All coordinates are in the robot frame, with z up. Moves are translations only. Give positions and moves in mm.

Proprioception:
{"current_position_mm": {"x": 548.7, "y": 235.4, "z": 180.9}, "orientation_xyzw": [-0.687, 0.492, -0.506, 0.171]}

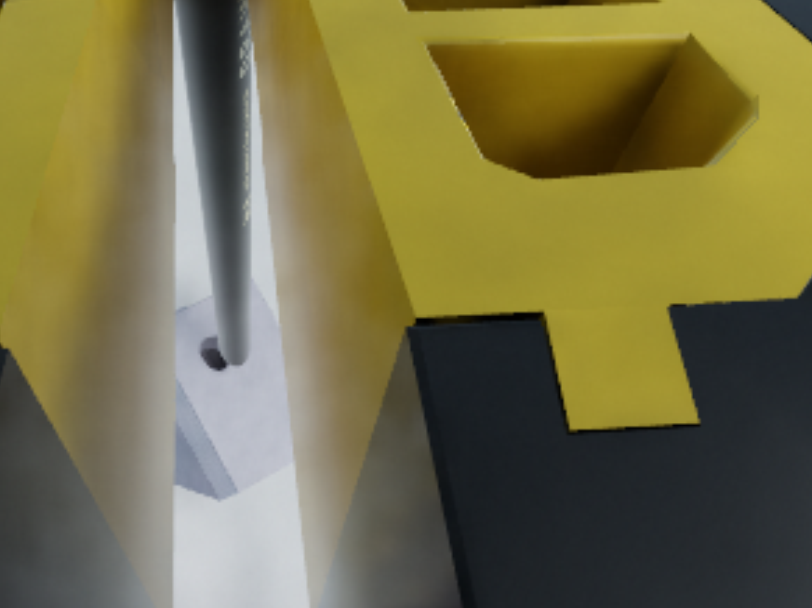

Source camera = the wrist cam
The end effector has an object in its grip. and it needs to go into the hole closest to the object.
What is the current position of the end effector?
{"x": 548.7, "y": 235.4, "z": 180.9}
